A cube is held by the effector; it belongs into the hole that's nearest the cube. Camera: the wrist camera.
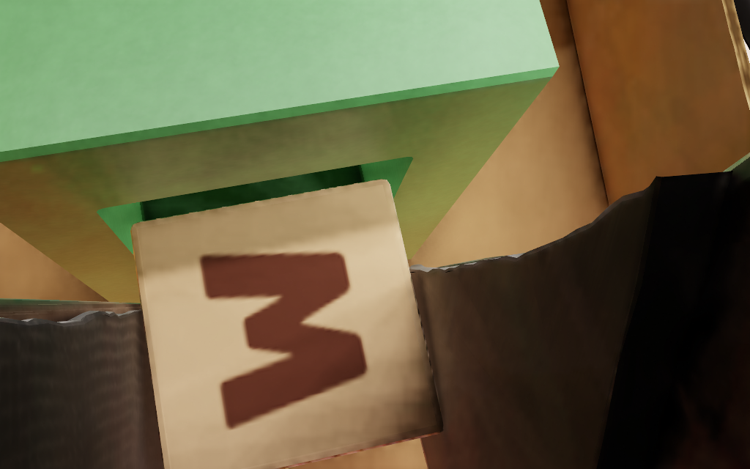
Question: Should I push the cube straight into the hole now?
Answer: Not yet. Twist the cube 2.5° clockwise, as seen from its back end. Then push it straight in.

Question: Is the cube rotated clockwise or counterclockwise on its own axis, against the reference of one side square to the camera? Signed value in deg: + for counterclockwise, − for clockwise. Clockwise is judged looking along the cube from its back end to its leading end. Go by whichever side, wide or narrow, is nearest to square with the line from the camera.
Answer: 0.7
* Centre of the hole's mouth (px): (264, 224)
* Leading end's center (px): (269, 232)
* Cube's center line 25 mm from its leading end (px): (304, 419)
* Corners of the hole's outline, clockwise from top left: (94, 209), (414, 155), (375, 234), (152, 276)
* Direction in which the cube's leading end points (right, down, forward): [-0.21, -0.95, 0.23]
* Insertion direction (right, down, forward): [-0.22, -0.95, 0.22]
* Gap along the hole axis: 0.001 m
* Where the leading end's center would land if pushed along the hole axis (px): (267, 223)
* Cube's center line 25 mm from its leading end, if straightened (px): (305, 418)
